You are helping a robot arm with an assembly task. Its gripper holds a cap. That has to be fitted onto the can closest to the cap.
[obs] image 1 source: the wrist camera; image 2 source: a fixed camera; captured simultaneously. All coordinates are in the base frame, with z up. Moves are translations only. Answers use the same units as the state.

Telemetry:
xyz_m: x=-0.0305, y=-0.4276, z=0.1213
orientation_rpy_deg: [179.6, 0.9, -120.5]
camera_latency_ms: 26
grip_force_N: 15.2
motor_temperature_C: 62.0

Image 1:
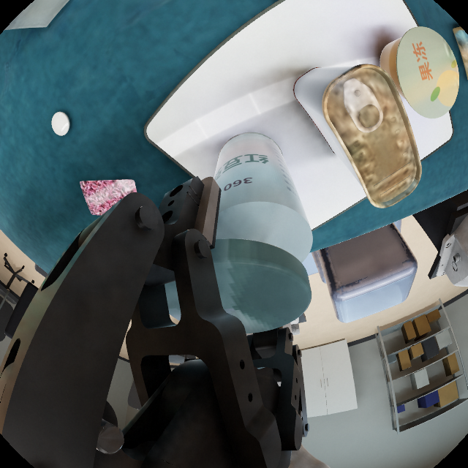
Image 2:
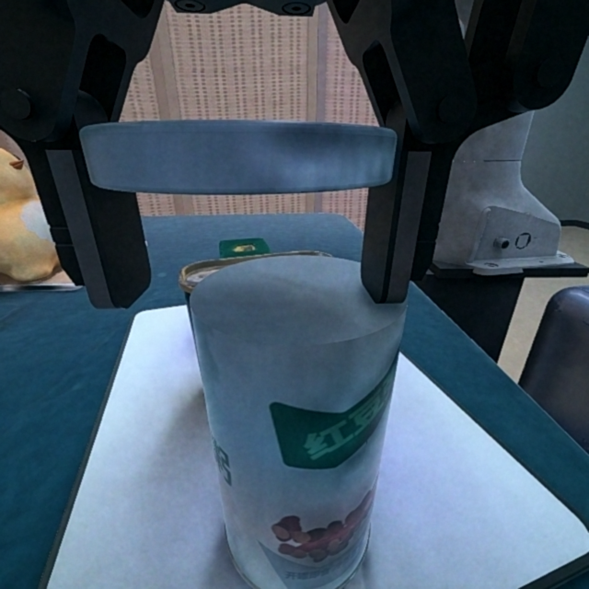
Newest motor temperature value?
62.0 C
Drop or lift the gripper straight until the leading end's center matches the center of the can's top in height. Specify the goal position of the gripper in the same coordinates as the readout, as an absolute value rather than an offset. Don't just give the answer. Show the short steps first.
Now at x=-0.0305, y=-0.4276, z=0.1213
Move by x=0.0000, y=0.0000, z=-0.0322
x: -0.0305 + 0.0000 = -0.0305
y: -0.4276 + 0.0000 = -0.4276
z: 0.1213 - 0.0322 = 0.0891
Final answer: x=-0.0305, y=-0.4276, z=0.0891
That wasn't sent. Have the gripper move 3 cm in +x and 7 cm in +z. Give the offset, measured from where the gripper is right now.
x=0.0300, y=0.0000, z=0.0700
